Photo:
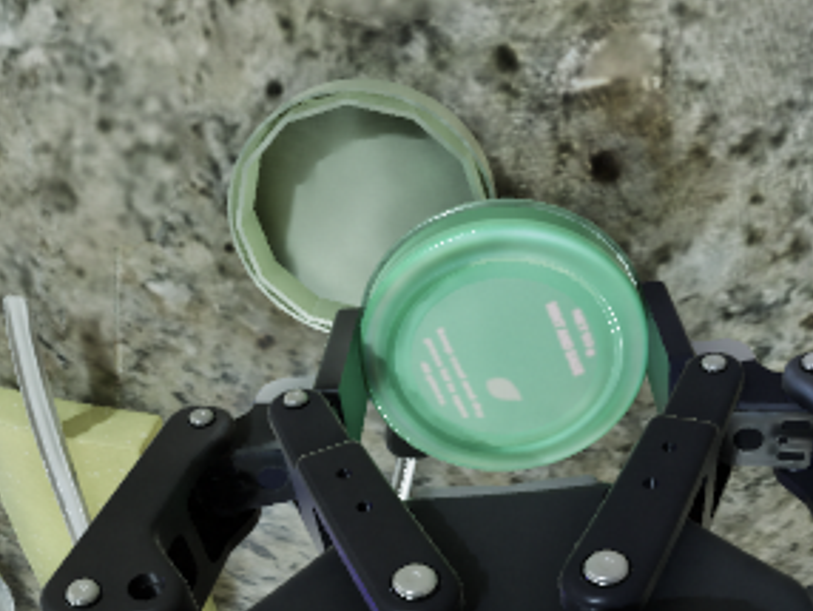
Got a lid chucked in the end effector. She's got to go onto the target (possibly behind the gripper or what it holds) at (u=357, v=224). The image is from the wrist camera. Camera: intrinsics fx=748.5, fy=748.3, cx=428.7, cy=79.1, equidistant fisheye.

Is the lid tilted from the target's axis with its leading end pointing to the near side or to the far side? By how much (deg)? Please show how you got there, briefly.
If it were straight, the lid would be seen about 31° from end-on
It's seen about 30° from end-on
Its rear end leans 31 - 30 = 1° to the near side, so its leading end points to the far side
Final answer: 1° to the far side
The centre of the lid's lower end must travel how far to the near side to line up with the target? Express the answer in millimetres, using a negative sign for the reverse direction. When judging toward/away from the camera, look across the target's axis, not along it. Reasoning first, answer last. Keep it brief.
Leading end at [503, 332], target at [357, 224]
Gap along the axis ≈ 3.1 mm
Pushed straight on, it lands at [503, 326]
Its miss has a component of 77.5 px to the far side
Scale that way ≈ 3.55 px/mm
Offset = 77.5 / 3.55 = 21.8 mm
Final answer: 21.8
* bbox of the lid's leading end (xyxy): [359, 197, 646, 444]
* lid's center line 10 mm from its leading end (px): [504, 352]
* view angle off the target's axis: 25°
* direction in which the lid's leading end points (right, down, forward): [0.07, -0.18, 0.98]
